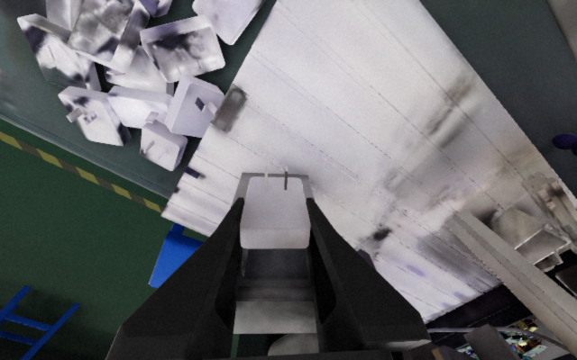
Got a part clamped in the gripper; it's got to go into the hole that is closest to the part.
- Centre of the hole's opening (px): (277, 240)
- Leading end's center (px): (275, 216)
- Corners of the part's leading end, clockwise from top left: (250, 192), (300, 193), (309, 249), (239, 249)
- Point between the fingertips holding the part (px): (275, 203)
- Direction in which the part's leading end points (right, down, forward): [-0.06, 0.86, 0.51]
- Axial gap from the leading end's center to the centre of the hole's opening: 19.6 mm
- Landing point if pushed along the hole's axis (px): (274, 238)
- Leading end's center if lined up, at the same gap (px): (279, 218)
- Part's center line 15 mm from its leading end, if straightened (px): (276, 197)

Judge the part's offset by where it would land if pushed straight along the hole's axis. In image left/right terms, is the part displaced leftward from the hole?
Yes

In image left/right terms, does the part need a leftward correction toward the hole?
No

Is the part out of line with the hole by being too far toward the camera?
No

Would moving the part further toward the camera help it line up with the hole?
Yes

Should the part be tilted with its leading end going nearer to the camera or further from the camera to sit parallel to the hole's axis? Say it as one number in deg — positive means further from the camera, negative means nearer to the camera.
0

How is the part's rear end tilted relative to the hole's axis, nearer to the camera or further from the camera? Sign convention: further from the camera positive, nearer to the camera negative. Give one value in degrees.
0

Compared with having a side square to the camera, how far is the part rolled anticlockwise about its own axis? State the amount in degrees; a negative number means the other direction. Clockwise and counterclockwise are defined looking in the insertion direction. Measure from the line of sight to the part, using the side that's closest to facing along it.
1
